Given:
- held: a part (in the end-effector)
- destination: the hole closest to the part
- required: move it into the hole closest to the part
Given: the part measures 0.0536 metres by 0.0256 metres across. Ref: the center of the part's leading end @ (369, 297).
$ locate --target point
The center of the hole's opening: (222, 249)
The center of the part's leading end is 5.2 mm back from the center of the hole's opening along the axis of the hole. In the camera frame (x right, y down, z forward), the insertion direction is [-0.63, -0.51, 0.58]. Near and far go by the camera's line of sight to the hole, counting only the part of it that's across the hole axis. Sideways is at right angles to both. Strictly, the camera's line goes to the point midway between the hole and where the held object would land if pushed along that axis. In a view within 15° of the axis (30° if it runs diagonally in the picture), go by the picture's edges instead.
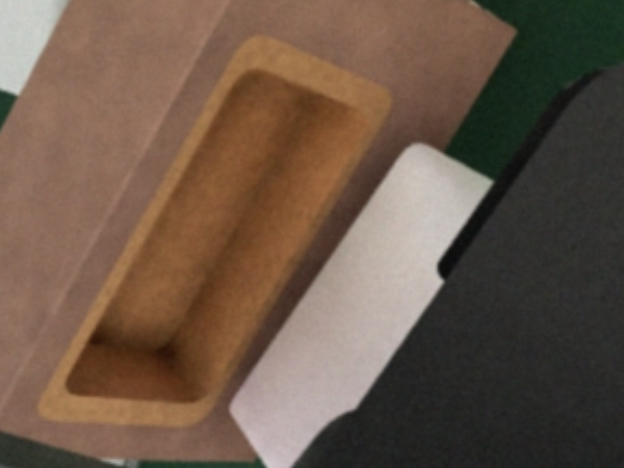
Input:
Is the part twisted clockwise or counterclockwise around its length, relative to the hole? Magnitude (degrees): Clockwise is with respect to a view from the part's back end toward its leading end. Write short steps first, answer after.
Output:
Across its leading end, its midline runs from (280, 425) to (462, 164)
Matched to the hole, that would run from (288, 427) to (455, 161)
So it's rolled about 4° clockwise
Answer: clockwise, 4 deg
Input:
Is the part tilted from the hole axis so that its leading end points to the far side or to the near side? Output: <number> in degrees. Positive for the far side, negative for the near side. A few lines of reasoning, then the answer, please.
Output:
Leading end at (369, 297)
10 mm back along its center line: (401, 332)
If it were straight, that would be at (405, 332)
The difference has a component of 2.8 px to the near side
At about 3.58 px/mm, that's 2.8 / 3.58 = 0.8 mm
Its back end leans asin(0.8 / 10) = 5° that way, so its leading end points to the far side
Answer: 5
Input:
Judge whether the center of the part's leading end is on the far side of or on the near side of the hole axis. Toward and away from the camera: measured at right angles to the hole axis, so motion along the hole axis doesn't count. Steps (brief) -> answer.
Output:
Leading end at (369, 297), hole at (222, 249)
Gap along the axis ≈ 5.2 mm
Pushed straight in, it lands at (352, 280)
Its miss has a component of 110.7 px to the far side
Scale that way ≈ 4.22 px/mm
Offset = 110.7 / 4.22 = 26.2 mm
Answer: far side
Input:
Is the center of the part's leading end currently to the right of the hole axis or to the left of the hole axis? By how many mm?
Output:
right, 11.1 mm
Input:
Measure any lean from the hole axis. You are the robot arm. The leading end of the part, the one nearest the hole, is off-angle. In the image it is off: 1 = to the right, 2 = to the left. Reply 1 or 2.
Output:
1
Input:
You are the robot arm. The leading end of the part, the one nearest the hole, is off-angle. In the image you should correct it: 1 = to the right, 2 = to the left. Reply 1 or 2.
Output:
2
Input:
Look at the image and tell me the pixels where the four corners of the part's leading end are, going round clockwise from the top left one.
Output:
(411, 136), (508, 189), (333, 436), (221, 413)
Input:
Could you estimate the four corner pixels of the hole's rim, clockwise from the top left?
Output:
(245, 62), (375, 115), (203, 404), (56, 394)
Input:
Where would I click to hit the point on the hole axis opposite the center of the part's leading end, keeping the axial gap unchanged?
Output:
(239, 269)
